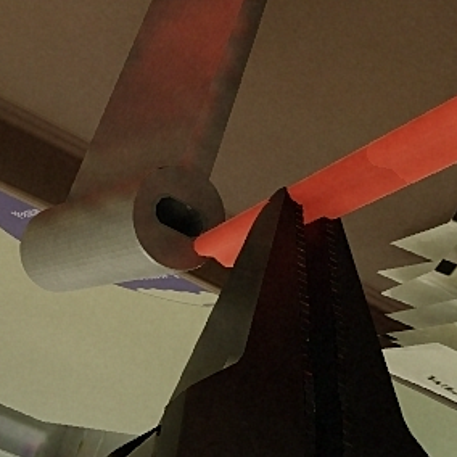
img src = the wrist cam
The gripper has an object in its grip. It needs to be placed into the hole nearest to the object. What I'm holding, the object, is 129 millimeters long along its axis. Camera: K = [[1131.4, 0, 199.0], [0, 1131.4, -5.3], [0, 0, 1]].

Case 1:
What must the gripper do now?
Swing the object's back end 7° toward the bottom of the picture, pivoting on its leading end. Shift the object 5.5 mm toward the top of the picture and 3.1 mm to the near side. Then slide it straight in.
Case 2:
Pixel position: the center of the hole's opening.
(179, 217)
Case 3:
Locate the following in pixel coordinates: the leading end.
(215, 251)
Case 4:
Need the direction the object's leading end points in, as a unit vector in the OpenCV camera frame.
[-0.42, 0.40, 0.82]
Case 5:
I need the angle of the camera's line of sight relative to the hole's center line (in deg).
27°
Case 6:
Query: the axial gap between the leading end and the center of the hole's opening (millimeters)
2.0 mm
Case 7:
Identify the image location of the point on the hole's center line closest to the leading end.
(186, 215)
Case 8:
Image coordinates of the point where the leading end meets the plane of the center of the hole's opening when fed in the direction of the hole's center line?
(208, 252)
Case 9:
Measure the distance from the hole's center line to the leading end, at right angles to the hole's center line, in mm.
6.3 mm
